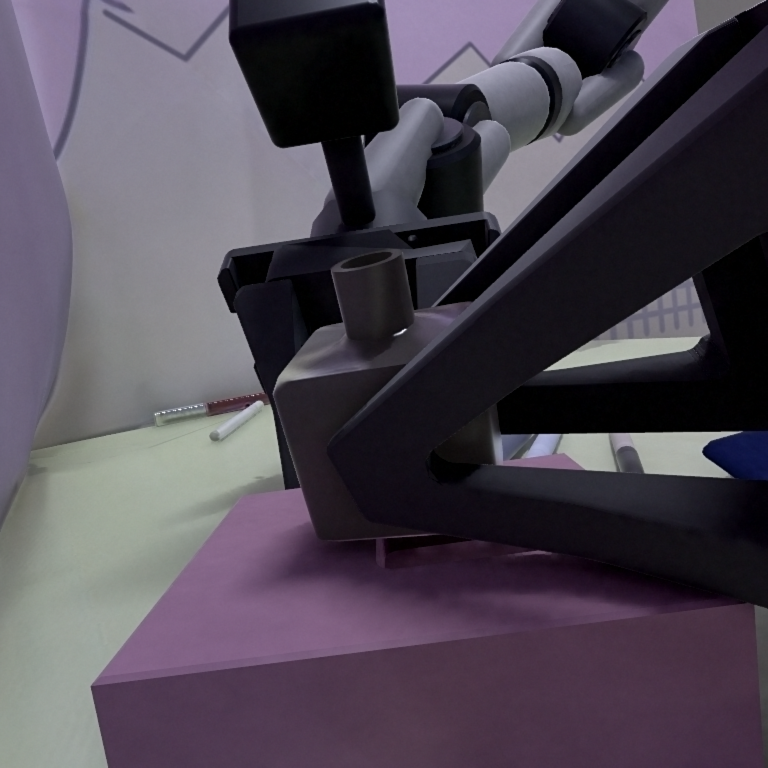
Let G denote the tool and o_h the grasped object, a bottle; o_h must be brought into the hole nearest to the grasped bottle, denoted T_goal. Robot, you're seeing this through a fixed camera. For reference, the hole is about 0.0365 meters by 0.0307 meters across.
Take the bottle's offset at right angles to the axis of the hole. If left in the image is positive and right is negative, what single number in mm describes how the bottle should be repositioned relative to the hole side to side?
-10.5 mm
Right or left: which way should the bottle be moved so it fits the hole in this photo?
right
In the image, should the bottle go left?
No
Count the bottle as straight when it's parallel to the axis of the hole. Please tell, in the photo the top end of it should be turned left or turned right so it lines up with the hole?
right
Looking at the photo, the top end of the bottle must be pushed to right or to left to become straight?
right
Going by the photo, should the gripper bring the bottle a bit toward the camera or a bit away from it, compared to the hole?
A bit toward the camera, 2.3 mm.
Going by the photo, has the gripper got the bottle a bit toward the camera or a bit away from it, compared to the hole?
A bit away from the camera, 2.3 mm.
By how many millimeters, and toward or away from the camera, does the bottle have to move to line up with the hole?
2.3 mm toward the camera.
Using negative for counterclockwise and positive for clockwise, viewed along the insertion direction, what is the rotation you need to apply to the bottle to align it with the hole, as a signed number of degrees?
-14°
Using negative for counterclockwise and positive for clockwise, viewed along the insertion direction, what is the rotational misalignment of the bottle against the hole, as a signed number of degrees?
+14°
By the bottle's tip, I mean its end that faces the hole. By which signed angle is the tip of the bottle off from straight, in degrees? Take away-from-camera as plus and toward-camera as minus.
+15°
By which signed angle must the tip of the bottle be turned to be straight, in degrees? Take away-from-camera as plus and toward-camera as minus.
-15°
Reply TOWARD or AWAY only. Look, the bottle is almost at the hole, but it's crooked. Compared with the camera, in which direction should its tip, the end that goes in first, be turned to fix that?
TOWARD
